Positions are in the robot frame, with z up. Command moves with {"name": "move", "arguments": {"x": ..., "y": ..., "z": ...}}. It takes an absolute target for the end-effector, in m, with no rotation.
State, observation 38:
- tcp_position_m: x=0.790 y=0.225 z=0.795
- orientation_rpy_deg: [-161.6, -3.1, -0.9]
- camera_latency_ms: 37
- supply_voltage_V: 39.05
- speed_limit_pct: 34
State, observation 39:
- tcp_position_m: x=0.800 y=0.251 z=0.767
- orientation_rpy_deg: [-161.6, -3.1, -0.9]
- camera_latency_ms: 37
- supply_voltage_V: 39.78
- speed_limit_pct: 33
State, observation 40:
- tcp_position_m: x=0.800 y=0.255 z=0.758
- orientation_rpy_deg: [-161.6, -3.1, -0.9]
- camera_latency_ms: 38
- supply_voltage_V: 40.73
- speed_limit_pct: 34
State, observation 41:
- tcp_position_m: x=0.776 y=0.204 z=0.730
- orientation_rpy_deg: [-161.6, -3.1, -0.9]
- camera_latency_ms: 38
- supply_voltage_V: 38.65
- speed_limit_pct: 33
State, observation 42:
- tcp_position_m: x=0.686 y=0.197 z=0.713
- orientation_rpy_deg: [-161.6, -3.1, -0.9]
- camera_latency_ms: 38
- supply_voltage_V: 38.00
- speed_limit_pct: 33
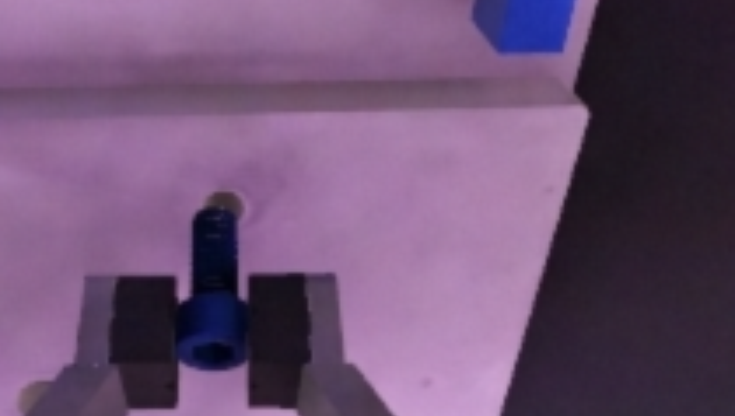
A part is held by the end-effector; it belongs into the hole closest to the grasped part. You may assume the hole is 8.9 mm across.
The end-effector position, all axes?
x=0.686 y=0.197 z=0.713
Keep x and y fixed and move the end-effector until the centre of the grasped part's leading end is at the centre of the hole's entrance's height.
{"name": "move", "arguments": {"x": 0.686, "y": 0.197, "z": 0.689}}
